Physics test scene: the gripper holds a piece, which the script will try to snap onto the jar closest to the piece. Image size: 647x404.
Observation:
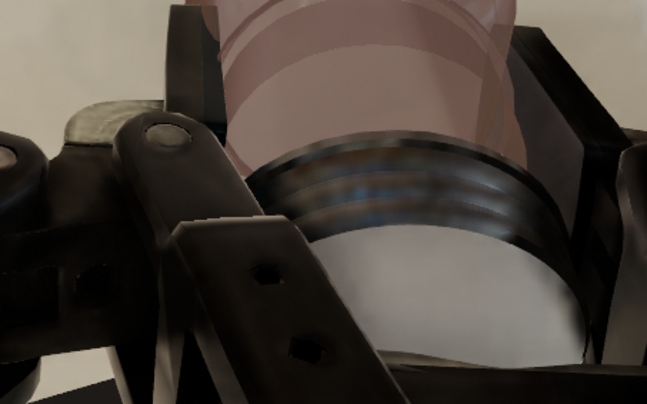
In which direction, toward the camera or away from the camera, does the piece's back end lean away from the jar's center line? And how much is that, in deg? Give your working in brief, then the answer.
Leading end at (381, 260)
10 mm back along its center line: (392, 332)
If it were straight, that would be at (391, 324)
The difference has a component of 9.1 px away from the camera
At about 6.63 px/mm, that's 9.1 / 6.63 = 1.4 mm
Its back end leans asin(1.4 / 10) = 8° that way, so its leading end points toward the camera
Answer: 8 degrees away
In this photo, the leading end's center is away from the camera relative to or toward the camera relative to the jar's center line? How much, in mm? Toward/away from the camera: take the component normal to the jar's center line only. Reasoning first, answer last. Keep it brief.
Leading end at (381, 260), jar at (371, 175)
Gap along the axis ≈ 3.2 mm
Pushed straight on, it lands at (378, 241)
Its miss has a component of 66.3 px away from the camera
Scale that way ≈ 6.48 px/mm
Offset = 66.3 / 6.48 = 10.2 mm
Answer: 10.2 mm away
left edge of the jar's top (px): (219, 191)
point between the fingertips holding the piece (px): (343, 79)
